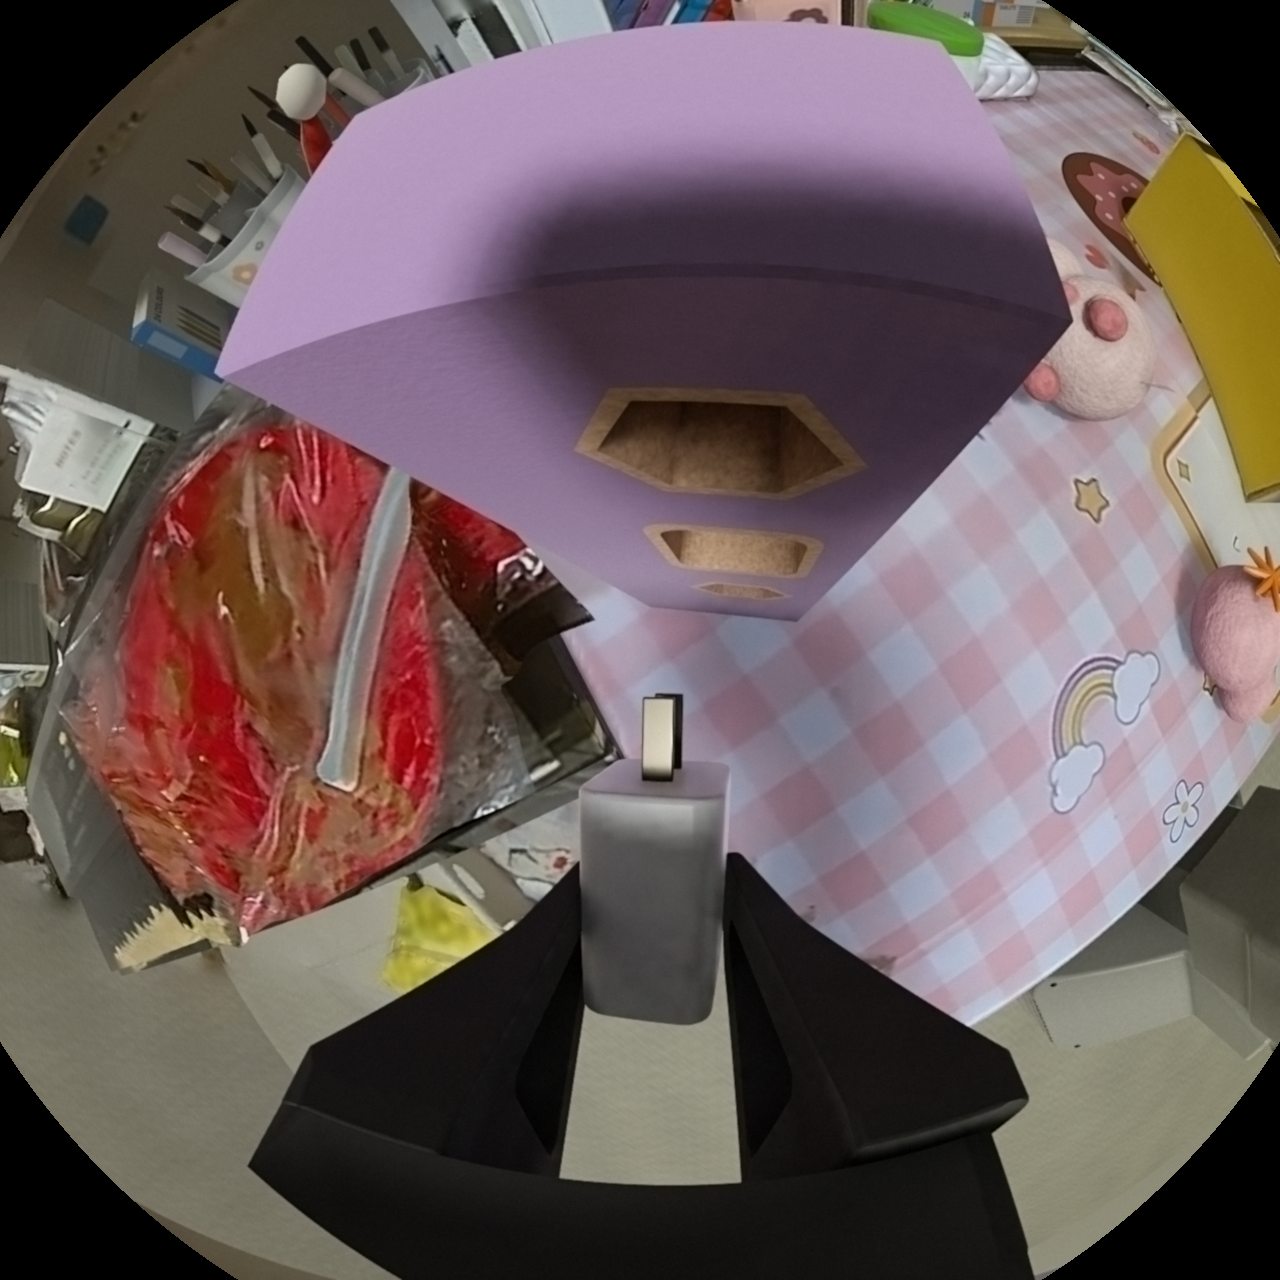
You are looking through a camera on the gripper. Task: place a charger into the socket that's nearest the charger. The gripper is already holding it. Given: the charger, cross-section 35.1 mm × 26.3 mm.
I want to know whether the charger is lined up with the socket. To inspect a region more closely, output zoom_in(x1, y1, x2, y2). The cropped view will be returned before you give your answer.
zoom_in(340, 500, 970, 1130)
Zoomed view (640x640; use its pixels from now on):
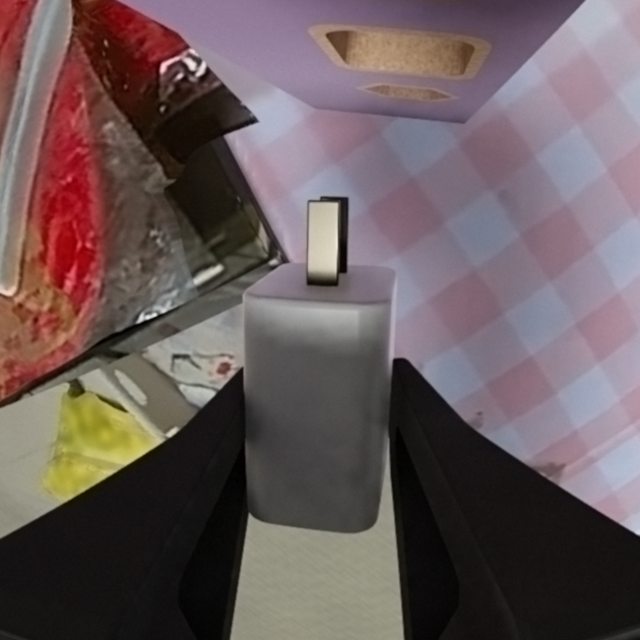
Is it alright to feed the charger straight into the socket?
Not yet. Swing the charger's rear end 6 degrees to the left, pivoting on its leading end. Move the charger 11.3 mm to the right and 3.7 mm away from the viewer. Then guide it straight in.
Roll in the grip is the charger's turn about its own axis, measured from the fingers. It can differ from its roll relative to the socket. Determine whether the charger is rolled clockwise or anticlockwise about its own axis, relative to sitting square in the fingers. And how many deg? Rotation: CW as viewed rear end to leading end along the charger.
9 degrees anticlockwise
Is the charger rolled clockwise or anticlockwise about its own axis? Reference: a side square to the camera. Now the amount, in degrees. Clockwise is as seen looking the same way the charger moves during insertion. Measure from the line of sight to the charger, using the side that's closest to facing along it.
9 degrees anticlockwise
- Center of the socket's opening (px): [402, 56]
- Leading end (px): [329, 198]
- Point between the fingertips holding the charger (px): [323, 383]
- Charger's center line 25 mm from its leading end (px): [327, 322]
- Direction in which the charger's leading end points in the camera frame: [0.01, -1.00, 0.05]
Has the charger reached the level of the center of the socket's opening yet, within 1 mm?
No
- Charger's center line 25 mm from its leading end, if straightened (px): [314, 321]
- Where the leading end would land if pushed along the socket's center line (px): [346, 46]
